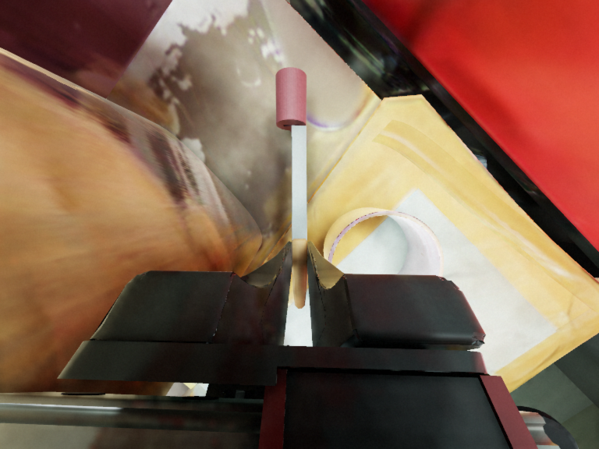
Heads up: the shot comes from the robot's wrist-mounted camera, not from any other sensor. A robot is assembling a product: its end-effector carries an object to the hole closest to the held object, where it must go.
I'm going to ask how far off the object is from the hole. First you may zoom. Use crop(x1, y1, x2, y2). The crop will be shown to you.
crop(230, 80, 330, 180)
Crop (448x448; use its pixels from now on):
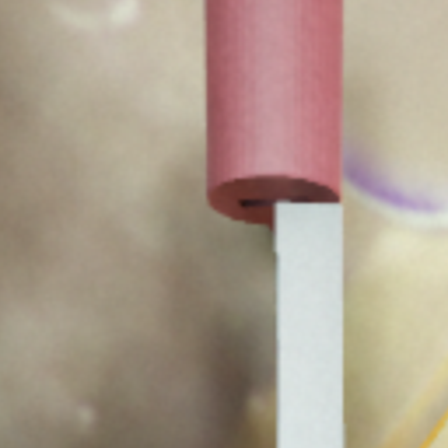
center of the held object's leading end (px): [308, 205]
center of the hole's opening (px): [274, 202]
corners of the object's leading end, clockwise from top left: [275, 200], [342, 202], [340, 210], [275, 208]
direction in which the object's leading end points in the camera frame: [0.00, -1.00, 0.03]
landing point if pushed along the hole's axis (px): [308, 192]
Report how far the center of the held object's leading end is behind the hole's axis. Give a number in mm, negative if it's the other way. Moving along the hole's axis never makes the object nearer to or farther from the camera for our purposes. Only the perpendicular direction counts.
-5.0
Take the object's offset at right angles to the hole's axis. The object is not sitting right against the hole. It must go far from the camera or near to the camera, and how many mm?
Far from the camera, by 5.0 mm.
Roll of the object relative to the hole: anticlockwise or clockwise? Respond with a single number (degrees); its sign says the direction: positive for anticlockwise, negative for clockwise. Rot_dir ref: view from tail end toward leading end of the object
-13.3
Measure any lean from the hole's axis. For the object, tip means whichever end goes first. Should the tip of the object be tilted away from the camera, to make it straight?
No
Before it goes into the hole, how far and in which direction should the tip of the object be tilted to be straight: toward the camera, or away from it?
9.6° toward the camera
